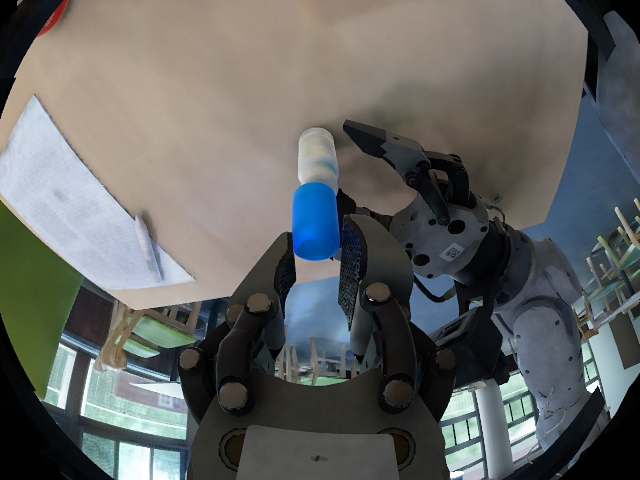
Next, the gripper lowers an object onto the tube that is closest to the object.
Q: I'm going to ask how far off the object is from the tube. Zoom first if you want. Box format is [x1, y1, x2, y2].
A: [230, 120, 370, 260]
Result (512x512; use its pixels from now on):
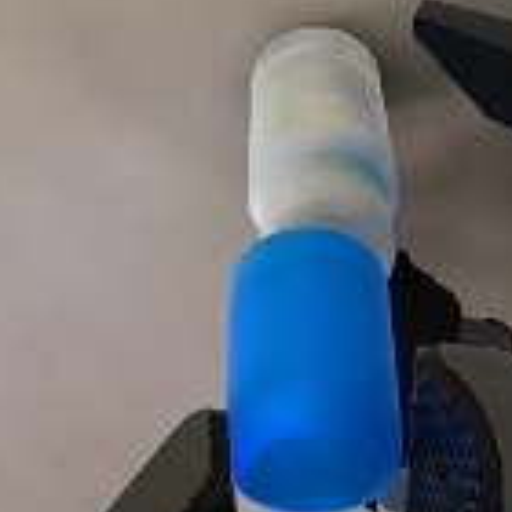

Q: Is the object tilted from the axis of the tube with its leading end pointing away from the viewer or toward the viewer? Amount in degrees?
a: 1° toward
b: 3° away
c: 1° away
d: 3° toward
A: d

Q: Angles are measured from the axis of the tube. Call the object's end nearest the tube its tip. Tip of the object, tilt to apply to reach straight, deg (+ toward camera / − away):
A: -3°

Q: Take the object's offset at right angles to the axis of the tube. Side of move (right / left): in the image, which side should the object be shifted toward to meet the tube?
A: Right

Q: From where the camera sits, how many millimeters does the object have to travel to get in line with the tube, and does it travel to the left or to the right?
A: 3.4 mm, to the right

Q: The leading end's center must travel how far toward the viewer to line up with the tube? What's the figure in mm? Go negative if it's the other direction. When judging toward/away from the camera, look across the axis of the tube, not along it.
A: +0.4

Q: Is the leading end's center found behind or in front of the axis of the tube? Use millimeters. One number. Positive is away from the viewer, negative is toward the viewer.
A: +0.4
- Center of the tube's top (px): (328, 261)
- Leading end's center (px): (308, 285)
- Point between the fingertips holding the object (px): (320, 422)
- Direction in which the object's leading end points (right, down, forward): [-0.04, -0.80, 0.60]
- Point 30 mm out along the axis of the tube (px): (338, 400)
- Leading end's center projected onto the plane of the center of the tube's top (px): (307, 264)
